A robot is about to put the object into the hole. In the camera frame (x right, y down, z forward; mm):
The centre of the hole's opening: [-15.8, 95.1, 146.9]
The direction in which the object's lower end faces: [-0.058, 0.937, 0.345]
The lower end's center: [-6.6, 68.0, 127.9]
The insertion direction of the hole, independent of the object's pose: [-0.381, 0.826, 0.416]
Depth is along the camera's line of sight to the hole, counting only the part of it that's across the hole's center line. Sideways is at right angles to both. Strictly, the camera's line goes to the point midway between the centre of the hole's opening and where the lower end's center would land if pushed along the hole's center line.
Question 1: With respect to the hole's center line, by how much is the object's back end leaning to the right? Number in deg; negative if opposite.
-20
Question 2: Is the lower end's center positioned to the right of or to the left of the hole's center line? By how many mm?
1.5 mm left
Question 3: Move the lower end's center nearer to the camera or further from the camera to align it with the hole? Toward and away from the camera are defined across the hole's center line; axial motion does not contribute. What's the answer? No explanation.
further
